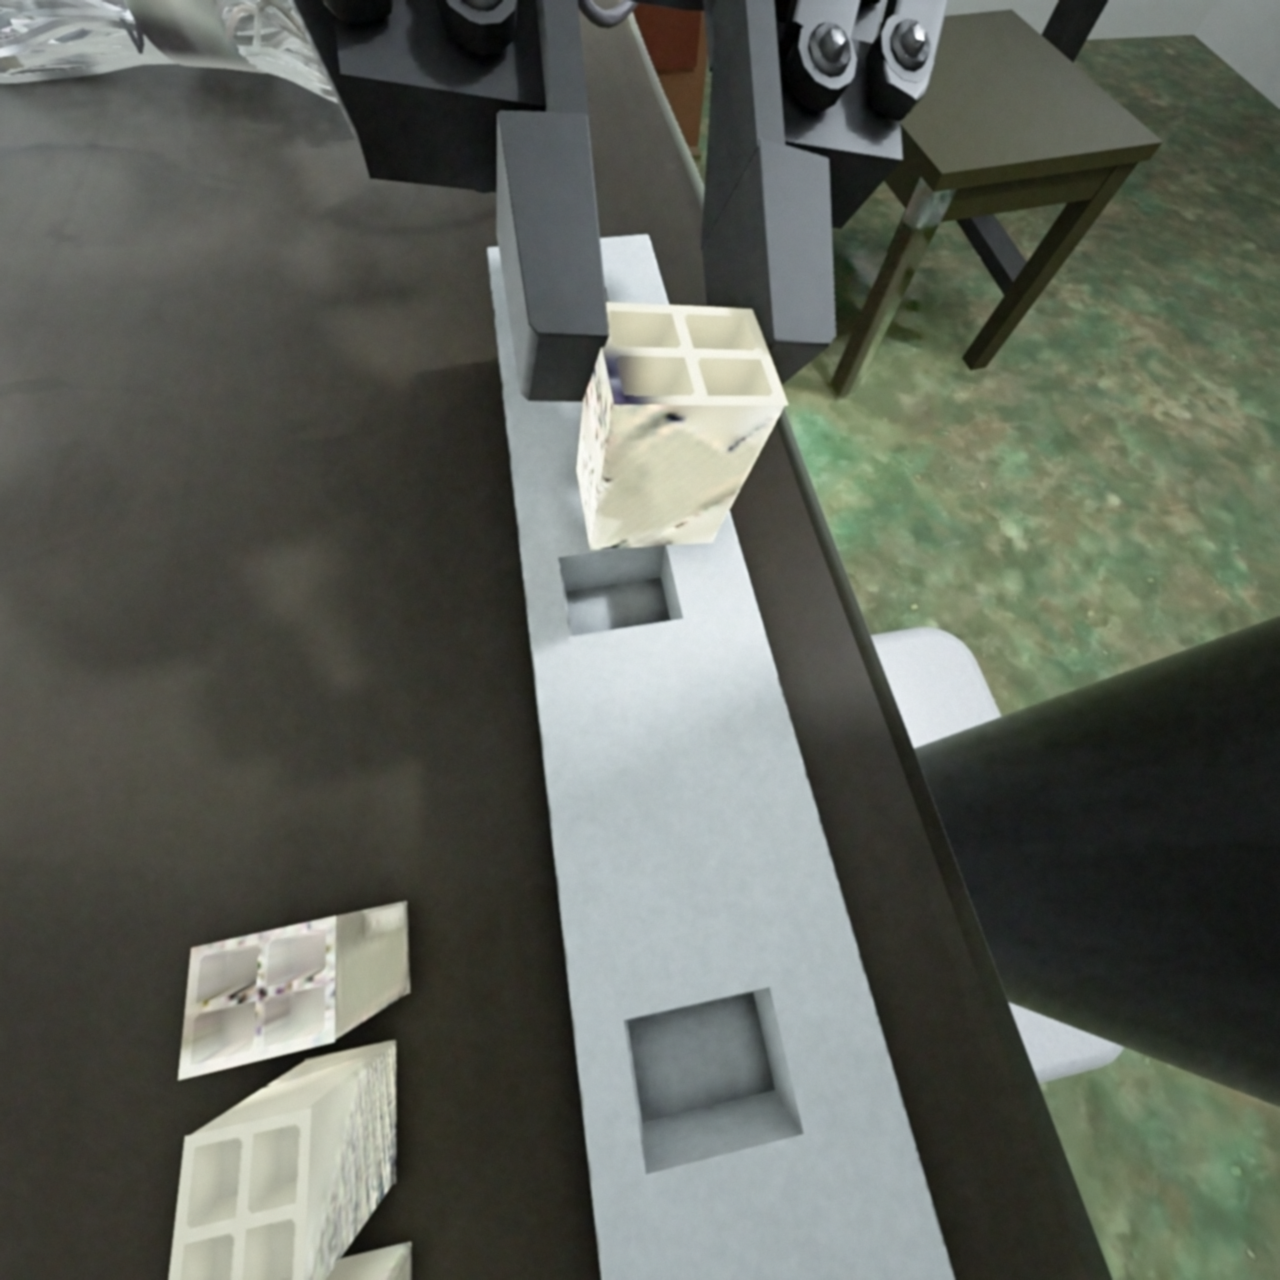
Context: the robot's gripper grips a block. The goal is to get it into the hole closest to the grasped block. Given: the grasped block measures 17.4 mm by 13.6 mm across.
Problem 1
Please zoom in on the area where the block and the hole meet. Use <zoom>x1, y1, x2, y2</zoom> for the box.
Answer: <zoom>420, 240, 890, 710</zoom>
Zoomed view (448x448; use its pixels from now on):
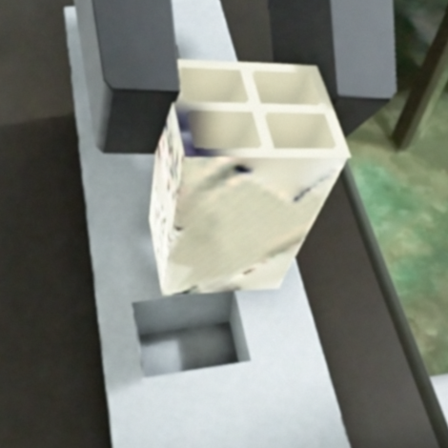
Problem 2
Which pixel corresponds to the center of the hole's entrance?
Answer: x=190, y=331
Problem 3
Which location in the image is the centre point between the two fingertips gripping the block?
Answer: x=238, y=131
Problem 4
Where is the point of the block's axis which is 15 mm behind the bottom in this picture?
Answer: x=237, y=174
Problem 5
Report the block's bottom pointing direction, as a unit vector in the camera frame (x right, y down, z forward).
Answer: [-0.17, 0.39, 0.91]
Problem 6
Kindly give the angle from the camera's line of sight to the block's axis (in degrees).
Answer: 39
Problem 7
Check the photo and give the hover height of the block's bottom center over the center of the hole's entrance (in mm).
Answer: 14
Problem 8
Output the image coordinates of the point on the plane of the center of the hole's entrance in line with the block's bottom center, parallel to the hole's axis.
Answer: x=211, y=301
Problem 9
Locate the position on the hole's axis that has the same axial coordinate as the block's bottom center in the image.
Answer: x=189, y=285
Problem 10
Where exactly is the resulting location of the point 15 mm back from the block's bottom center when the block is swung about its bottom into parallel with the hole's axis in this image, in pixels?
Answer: x=219, y=174
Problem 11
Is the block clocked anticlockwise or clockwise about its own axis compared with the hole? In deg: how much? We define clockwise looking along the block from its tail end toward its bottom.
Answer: 0°
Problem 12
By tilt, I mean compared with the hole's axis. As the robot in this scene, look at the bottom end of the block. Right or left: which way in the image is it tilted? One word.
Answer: left
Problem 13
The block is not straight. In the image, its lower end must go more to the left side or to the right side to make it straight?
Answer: right
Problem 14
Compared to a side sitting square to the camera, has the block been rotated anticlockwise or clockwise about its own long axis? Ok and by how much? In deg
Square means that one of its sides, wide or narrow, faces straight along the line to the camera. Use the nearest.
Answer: 24° anticlockwise
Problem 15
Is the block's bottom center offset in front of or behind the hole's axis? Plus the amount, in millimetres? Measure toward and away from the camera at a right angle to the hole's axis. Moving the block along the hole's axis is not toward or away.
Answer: 6 mm behind
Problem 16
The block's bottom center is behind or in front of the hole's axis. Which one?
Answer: behind
